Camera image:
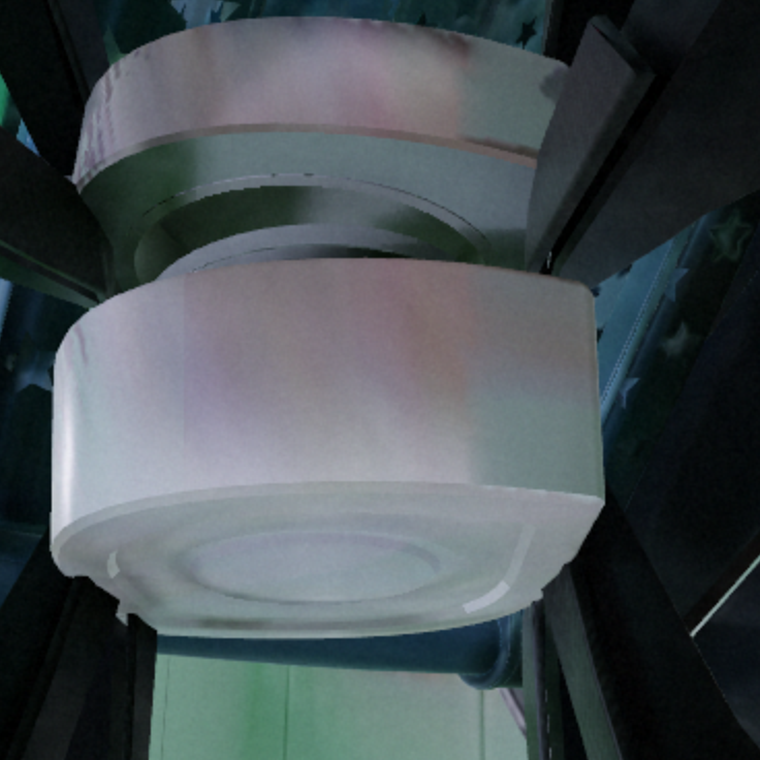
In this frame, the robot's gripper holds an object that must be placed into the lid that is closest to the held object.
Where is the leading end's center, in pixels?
[311, 322]
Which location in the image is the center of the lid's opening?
[309, 287]
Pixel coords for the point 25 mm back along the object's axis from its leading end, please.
[316, 551]
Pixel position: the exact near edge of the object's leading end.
[319, 223]
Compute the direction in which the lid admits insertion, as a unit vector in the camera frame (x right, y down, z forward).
[0.09, -0.97, 0.23]
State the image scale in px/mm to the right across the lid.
9.2
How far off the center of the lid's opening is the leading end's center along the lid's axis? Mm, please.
5.3 mm
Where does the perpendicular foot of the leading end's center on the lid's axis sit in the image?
[305, 332]
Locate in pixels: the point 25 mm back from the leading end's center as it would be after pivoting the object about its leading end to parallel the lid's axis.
[293, 554]
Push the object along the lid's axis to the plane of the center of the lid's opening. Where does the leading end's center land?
[315, 276]
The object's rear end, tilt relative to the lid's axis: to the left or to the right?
Right
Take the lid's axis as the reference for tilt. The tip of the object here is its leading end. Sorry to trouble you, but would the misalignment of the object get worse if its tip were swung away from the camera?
Yes
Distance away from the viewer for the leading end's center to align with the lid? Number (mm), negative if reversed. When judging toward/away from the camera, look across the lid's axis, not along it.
2.4
